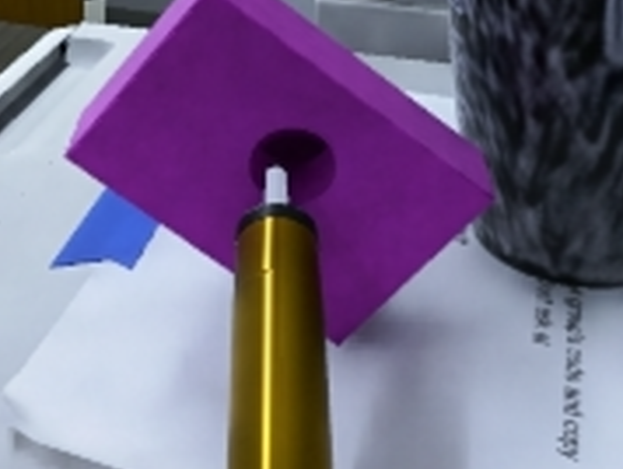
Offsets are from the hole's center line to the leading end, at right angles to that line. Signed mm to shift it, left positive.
-4.0 mm
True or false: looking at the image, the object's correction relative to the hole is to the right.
True
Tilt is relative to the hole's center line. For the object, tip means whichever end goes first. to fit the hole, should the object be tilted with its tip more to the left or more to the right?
right
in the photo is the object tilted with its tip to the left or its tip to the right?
left
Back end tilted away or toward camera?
away
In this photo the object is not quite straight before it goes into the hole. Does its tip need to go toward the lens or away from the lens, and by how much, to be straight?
Away from the lens, 10°
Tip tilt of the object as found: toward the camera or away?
As found, the tip is tilted 10° toward the camera.
